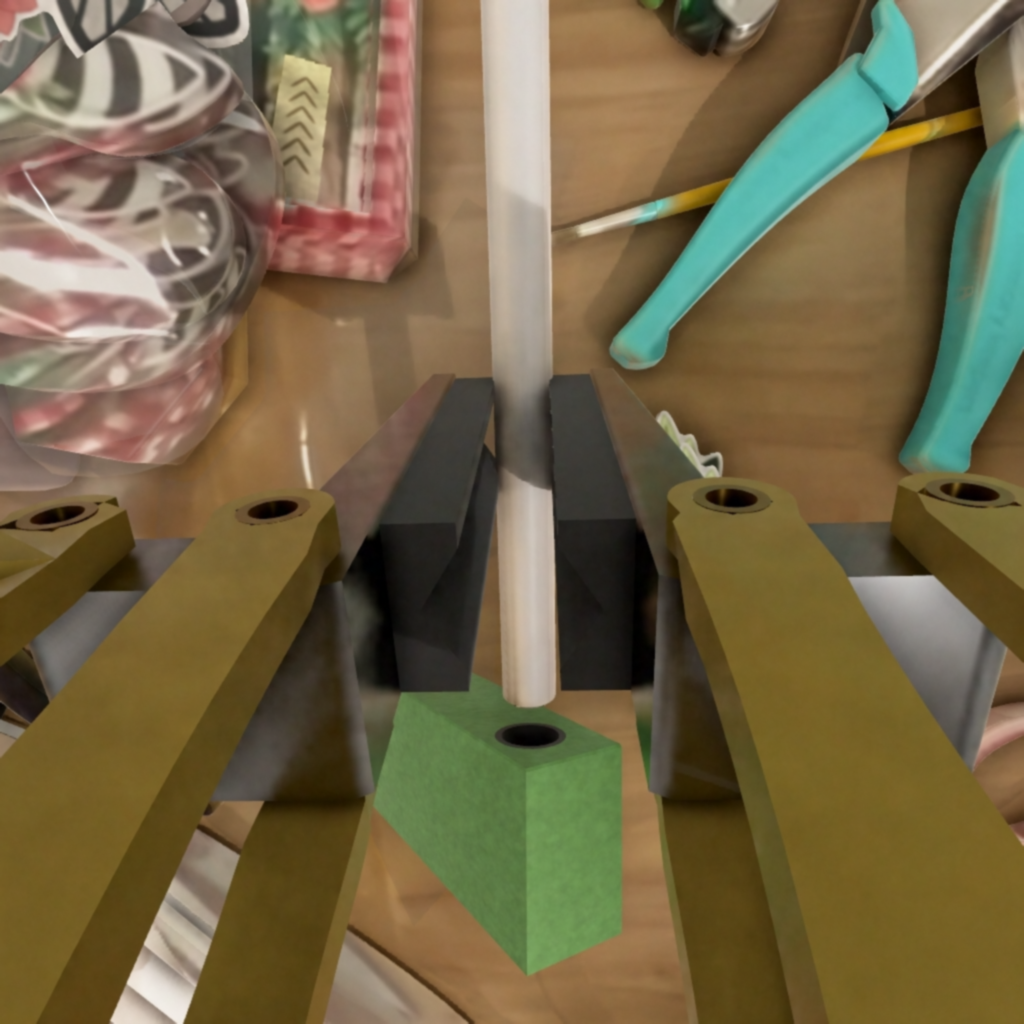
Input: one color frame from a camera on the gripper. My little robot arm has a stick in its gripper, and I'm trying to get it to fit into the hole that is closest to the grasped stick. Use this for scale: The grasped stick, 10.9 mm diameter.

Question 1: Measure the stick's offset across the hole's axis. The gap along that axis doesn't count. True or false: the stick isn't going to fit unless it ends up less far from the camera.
True

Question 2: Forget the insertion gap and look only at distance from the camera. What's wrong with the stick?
Too far from the camera.

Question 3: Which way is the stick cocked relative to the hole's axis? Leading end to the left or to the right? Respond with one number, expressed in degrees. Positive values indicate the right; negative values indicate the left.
1

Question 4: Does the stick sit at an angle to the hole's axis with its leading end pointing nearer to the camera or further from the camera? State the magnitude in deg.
further, 12 degrees

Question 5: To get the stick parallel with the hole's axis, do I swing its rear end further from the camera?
yes
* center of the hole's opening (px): (530, 735)
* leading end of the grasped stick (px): (529, 696)
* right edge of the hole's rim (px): (559, 735)
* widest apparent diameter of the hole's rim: 58 px
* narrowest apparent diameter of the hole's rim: 21 px
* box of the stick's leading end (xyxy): [503, 683, 555, 710]
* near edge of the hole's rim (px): (530, 746)
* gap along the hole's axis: 7 mm
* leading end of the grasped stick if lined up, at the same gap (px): (530, 702)
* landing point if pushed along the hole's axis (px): (529, 728)
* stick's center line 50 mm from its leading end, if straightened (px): (528, 454)
